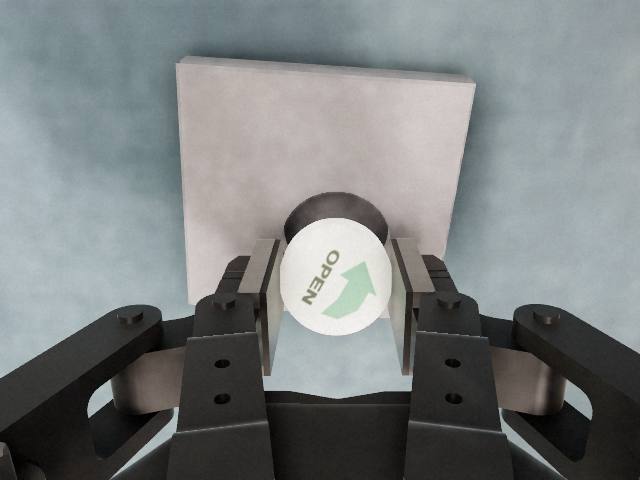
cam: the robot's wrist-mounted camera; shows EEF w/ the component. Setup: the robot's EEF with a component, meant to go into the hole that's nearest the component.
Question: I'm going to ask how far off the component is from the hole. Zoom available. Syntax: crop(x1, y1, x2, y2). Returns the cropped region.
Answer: crop(220, 150, 480, 410)
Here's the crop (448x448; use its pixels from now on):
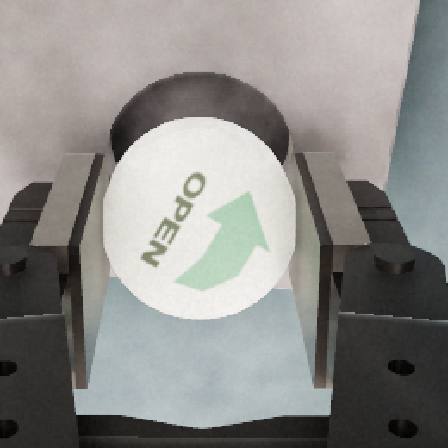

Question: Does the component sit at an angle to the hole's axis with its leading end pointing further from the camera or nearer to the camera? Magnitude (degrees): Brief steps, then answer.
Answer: If it were straight, the component would be seen about 30° from end-on
It's seen about 11° from end-on
Its tail end leans 30 - 11 = 19° nearer to the camera, so its leading end points further from the camera
=> Further, 19 deg

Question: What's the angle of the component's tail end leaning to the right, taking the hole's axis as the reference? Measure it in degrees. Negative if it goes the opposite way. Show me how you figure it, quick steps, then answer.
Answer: Leading end at x=198, y=208
10 mm back along its center line: x=199, y=220
If it were straight, that would be at x=198, y=239
The difference has a component of 0.5 px to the right
At about 6.11 px/mm, that's 0.5 / 6.11 = 0.1 mm
Its tail end leans asin(0.1 / 10) = 1° that way, so its leading end points to the left
=> 1

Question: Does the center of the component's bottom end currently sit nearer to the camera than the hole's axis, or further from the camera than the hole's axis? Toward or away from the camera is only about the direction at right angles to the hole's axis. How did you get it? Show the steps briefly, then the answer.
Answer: Leading end at x=198, y=208, hole at x=199, y=158
Gap along the axis ≈ 7.0 mm
Pushed straight in, it lands at x=199, y=189
Its miss has a component of 30.6 px further from the camera
Scale that way ≈ 4.95 px/mm
Offset = 30.6 / 4.95 = 6.2 mm
=> Further
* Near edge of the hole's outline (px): x=200, y=71
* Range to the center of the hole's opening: 17.0 cm
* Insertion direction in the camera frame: [0.03, -0.45, 0.89]
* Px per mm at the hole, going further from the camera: 5.0
